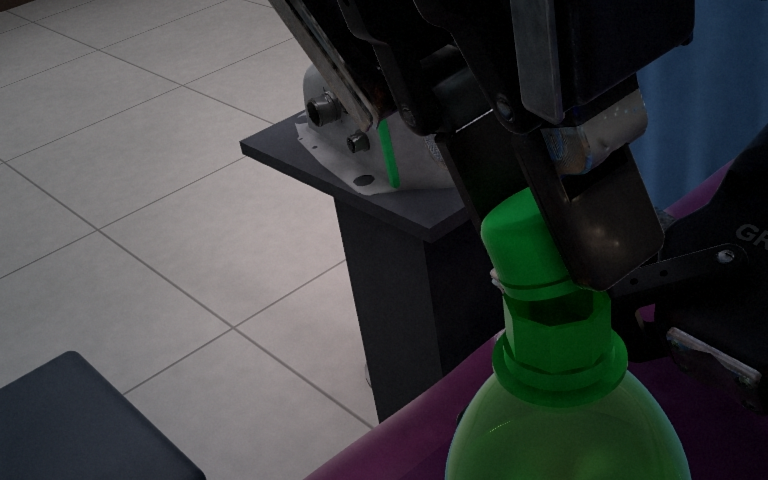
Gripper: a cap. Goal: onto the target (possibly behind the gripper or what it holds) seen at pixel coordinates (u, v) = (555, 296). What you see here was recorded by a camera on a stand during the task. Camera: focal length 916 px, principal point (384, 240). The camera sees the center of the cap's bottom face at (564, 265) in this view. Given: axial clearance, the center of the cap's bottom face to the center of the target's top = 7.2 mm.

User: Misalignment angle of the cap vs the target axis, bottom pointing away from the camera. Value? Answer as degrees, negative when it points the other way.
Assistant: -10
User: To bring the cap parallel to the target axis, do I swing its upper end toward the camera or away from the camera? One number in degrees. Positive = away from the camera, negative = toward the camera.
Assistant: -10
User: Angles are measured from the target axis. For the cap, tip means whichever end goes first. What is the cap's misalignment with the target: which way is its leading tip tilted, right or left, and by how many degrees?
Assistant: Right, 18 degrees
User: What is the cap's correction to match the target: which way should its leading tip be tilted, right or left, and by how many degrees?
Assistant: Left, 18 degrees
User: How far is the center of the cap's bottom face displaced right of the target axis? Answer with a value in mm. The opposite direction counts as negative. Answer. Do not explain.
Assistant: +2
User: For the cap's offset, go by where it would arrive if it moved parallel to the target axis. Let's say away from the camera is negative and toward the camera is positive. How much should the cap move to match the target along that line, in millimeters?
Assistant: +2 mm
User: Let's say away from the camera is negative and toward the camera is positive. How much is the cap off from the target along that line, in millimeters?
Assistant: -2 mm
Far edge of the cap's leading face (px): (566, 238)
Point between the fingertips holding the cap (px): (577, 262)
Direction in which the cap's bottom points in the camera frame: [0.41, 0.86, 0.31]
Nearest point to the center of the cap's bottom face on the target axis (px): (554, 271)
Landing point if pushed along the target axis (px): (565, 290)
